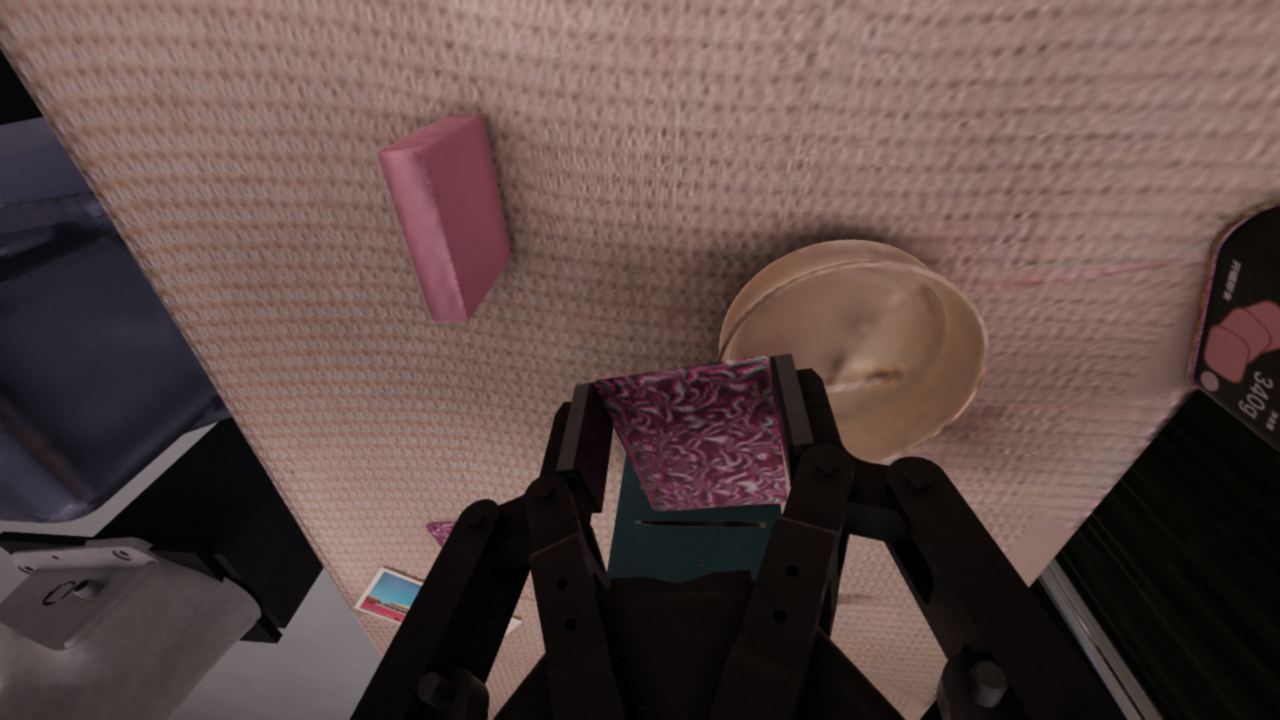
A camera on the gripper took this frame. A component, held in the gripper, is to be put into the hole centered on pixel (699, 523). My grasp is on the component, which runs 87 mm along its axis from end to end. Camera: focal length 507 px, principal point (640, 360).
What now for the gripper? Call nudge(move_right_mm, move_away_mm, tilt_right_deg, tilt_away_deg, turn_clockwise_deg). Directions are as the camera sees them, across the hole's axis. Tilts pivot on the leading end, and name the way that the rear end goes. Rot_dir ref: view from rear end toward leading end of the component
nudge(-9.2, 20.5, 8, 9, 0)
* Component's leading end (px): (718, 507)
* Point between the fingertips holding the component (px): (685, 394)
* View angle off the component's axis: 29°
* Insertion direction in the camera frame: [0.10, 0.81, 0.58]
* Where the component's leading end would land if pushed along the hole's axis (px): (719, 560)
